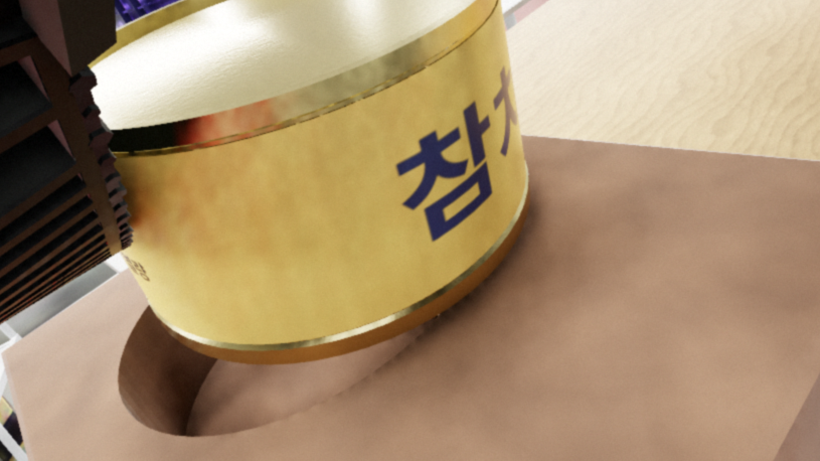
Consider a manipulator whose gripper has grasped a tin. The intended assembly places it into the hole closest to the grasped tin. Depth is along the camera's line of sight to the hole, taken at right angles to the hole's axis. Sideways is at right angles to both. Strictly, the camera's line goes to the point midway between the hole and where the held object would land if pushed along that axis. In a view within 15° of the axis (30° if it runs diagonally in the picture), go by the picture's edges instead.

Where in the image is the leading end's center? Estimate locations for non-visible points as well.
(337, 209)
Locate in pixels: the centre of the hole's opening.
(300, 268)
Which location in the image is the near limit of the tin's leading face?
(410, 330)
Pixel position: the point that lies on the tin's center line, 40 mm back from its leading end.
(267, 13)
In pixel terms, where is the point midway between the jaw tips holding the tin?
(290, 156)
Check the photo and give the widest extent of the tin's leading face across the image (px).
396 px
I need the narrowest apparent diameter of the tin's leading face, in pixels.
219 px
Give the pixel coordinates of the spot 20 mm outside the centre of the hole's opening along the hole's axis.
(253, 185)
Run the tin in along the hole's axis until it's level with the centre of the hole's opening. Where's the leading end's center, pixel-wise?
(352, 240)
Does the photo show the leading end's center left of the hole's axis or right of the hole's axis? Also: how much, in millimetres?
right, 11.7 mm
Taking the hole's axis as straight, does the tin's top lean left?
no
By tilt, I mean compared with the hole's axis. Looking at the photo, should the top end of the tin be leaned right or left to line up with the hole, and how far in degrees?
Left, 5.4°
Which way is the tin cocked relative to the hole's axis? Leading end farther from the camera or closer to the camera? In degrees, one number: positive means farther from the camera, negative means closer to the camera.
7.9
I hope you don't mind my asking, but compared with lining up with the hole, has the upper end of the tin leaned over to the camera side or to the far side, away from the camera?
Camera side
